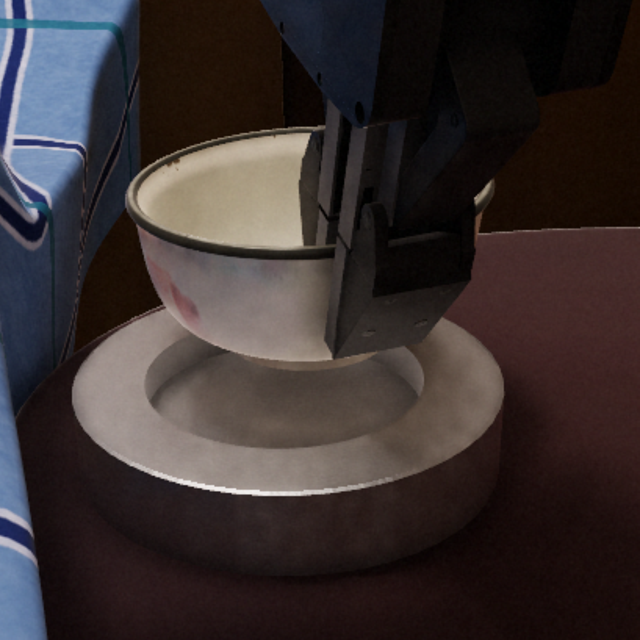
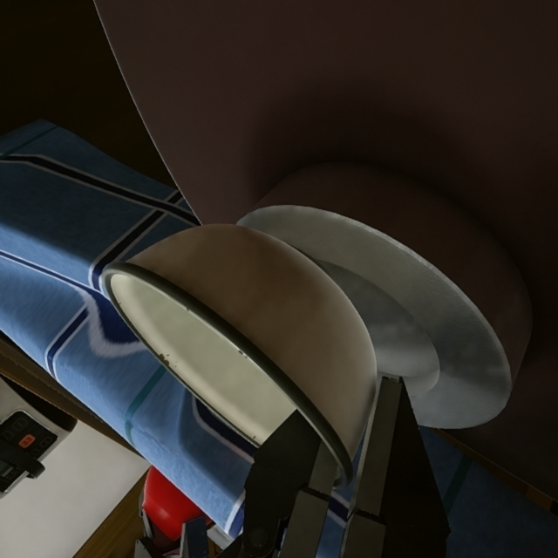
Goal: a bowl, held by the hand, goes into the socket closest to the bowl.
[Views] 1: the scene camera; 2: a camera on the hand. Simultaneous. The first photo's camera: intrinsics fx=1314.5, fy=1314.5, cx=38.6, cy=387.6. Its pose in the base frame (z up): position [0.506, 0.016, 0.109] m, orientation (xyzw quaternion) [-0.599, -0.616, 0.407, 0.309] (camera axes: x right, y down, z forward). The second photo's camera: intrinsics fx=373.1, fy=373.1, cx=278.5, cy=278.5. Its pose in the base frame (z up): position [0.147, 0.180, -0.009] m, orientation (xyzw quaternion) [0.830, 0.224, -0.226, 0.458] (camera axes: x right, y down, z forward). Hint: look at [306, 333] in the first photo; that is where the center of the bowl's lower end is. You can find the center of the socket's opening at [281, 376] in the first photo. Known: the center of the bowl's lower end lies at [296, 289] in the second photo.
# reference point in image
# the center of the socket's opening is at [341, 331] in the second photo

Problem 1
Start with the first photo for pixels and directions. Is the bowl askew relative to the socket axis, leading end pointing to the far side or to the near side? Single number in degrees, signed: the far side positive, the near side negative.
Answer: -1

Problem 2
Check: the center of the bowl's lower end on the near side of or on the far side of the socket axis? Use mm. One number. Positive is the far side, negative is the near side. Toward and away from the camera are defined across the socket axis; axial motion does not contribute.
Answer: 25.7

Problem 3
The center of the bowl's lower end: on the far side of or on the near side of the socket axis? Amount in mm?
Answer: 25.7 mm to the far side
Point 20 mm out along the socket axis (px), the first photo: [280, 316]
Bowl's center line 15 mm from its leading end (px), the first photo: [306, 289]
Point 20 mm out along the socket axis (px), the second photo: [316, 368]
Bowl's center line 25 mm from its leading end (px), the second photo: [259, 332]
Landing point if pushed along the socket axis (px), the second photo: [298, 287]
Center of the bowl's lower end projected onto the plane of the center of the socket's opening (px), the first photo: [306, 336]

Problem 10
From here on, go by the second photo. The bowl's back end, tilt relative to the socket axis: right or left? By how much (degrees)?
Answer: 1 degree left
